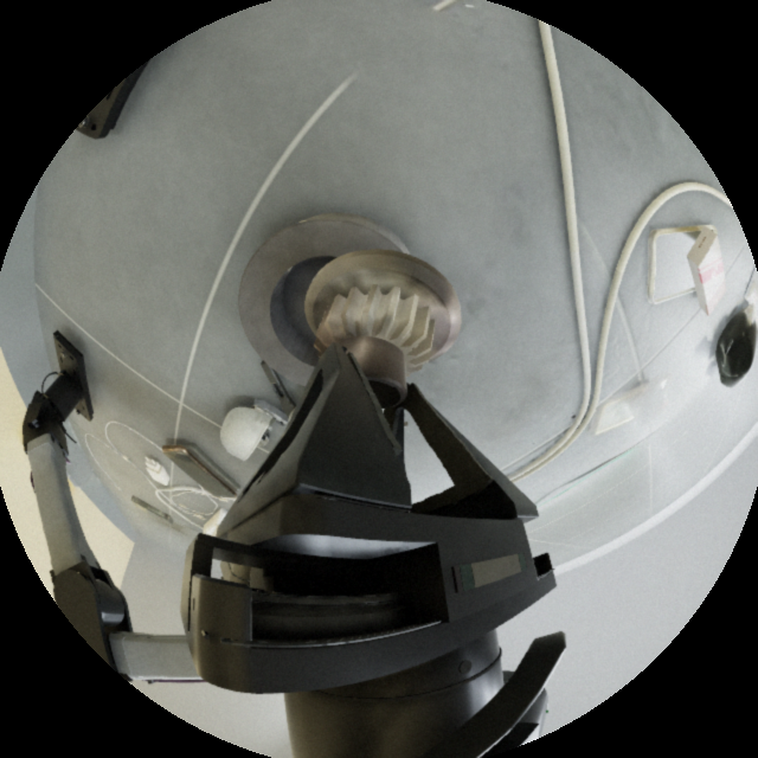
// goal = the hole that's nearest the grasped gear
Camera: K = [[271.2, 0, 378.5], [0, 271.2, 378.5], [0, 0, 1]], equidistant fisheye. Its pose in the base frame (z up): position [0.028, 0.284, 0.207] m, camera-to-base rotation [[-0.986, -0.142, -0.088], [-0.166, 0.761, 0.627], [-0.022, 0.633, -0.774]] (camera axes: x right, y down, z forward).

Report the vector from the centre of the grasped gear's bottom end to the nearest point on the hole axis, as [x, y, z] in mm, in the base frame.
[32.9, 24.1, 0.0]

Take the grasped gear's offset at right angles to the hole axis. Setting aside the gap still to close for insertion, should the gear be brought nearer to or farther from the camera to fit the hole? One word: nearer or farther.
farther

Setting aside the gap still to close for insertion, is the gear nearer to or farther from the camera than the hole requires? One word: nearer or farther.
nearer

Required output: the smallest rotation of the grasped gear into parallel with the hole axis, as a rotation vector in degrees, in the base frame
[21, -4, 0]

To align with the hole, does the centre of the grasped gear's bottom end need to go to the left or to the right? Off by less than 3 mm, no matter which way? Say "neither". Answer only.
Left

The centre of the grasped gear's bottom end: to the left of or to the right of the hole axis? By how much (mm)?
30.2 mm right

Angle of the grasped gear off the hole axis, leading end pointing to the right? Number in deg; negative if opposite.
1

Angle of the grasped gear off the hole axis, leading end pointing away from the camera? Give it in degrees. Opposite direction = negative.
-21

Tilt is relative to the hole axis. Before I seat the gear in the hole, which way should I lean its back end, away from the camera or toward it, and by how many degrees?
Toward the camera, by 21 degrees.

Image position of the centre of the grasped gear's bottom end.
(382, 315)

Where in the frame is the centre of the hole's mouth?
(327, 318)

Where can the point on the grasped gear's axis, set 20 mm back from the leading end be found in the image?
(376, 346)

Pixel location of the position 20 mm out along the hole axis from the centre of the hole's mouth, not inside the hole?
(321, 333)

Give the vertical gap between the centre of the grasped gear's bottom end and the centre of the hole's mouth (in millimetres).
33.5

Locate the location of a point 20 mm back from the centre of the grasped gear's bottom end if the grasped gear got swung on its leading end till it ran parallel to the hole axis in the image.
(381, 335)

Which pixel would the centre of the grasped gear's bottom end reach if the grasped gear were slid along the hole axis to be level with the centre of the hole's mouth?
(382, 292)

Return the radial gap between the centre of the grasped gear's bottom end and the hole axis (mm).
40.8
